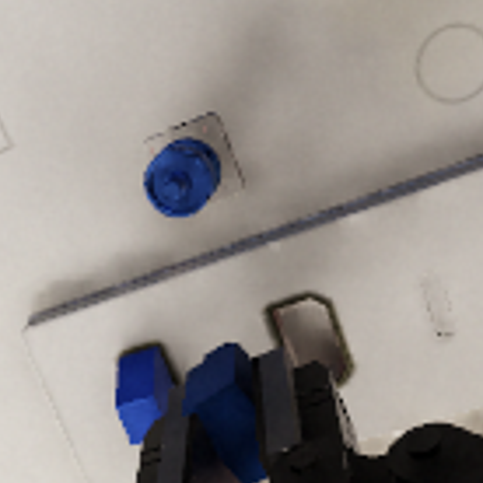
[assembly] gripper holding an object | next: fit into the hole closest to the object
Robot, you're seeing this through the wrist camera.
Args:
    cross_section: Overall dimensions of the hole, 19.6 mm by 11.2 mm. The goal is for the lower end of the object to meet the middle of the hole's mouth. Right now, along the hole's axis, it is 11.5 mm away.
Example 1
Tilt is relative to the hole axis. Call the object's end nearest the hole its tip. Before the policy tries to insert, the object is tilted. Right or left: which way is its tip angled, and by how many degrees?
Left, 5 degrees

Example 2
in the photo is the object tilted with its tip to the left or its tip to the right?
left

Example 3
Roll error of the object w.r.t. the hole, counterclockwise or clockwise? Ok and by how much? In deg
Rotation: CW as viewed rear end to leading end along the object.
Counterclockwise, 16 degrees

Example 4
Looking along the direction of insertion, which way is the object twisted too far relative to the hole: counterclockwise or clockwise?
counterclockwise

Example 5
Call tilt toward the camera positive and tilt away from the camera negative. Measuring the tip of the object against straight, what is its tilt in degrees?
+6°

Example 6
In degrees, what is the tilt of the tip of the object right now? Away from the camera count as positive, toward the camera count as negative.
-6°

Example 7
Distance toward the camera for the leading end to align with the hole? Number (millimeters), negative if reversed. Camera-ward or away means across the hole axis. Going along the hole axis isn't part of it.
+4.8

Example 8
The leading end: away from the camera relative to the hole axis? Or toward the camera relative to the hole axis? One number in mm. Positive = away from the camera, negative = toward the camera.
+4.8

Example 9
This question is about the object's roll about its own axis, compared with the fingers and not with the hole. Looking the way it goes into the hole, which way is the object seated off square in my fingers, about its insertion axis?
Counterclockwise
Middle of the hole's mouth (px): [310, 344]
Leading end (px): [241, 374]
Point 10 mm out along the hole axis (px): [310, 359]
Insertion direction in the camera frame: [0.15, -0.35, 0.93]
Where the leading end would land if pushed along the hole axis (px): [245, 356]
